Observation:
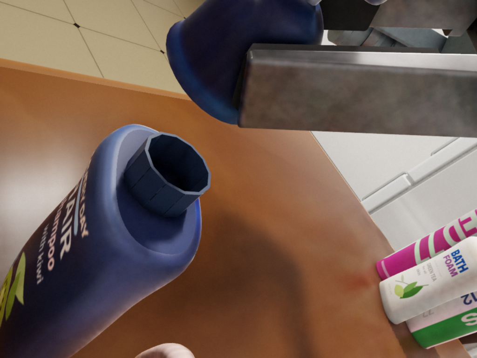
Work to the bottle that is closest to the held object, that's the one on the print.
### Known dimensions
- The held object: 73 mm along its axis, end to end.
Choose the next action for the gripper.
Tilt the held object's tail end 7° left and 14° to the far side, pivoting on its leading end. Move the held object 12.0 mm right and 2.5 mm to the near side. Then guide it straight on.
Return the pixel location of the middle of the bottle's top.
(180, 162)
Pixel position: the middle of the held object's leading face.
(217, 71)
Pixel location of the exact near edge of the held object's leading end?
(189, 97)
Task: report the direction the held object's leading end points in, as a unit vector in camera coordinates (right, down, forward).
[-0.66, 0.36, 0.66]
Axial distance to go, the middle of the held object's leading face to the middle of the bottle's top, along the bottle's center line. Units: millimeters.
38.3 mm
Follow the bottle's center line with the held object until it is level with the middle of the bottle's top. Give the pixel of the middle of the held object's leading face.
(159, 139)
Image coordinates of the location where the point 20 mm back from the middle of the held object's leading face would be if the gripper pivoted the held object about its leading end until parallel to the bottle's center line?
(256, 26)
